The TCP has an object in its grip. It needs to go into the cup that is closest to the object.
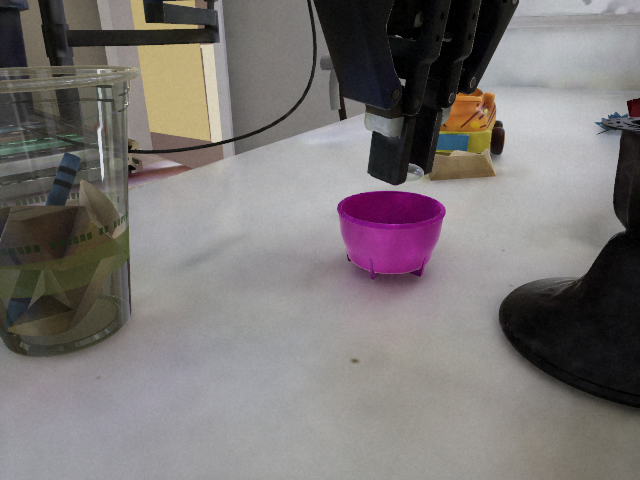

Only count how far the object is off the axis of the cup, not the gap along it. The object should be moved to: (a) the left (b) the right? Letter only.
a

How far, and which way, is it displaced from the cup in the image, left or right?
6.7 mm right

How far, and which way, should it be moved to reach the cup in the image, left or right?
6.7 mm left

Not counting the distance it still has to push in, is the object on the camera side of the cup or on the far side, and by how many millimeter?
On the far side, 8.8 mm.

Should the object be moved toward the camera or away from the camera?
toward the camera
